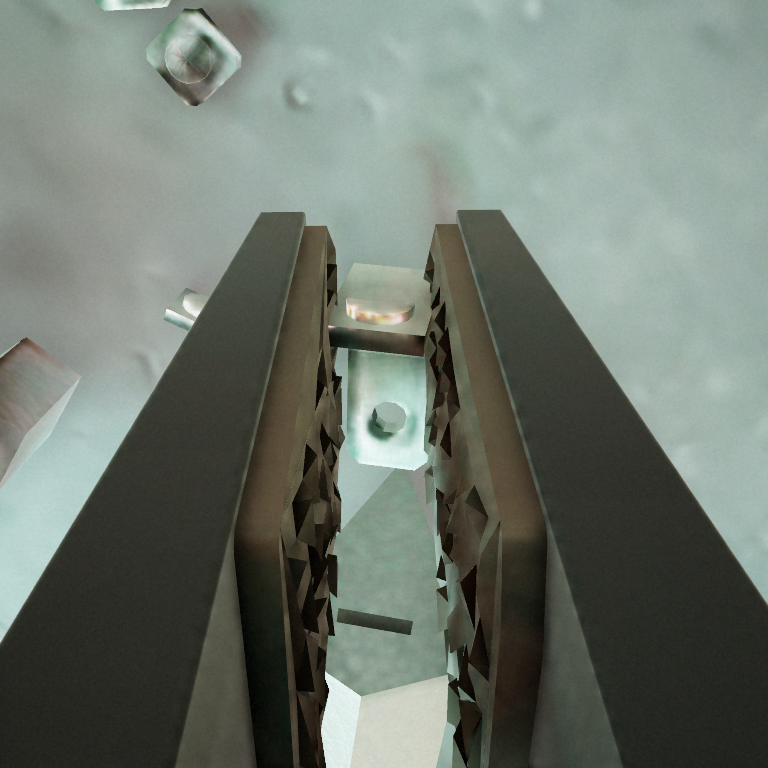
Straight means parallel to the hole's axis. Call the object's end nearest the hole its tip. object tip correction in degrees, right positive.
-4.8
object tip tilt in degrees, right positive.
4.8
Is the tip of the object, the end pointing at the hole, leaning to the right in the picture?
Yes
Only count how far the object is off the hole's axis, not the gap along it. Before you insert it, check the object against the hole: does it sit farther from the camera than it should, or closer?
Closer
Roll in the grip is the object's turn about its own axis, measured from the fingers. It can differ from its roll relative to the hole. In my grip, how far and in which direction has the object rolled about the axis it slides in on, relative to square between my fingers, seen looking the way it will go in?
10.4° clockwise
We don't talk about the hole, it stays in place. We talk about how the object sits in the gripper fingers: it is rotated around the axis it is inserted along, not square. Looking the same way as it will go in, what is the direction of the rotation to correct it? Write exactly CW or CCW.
CCW
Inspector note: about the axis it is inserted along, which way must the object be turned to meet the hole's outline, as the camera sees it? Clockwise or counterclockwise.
counterclockwise
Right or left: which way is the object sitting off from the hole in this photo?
left
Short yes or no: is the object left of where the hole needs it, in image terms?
Yes
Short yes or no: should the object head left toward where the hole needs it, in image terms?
No
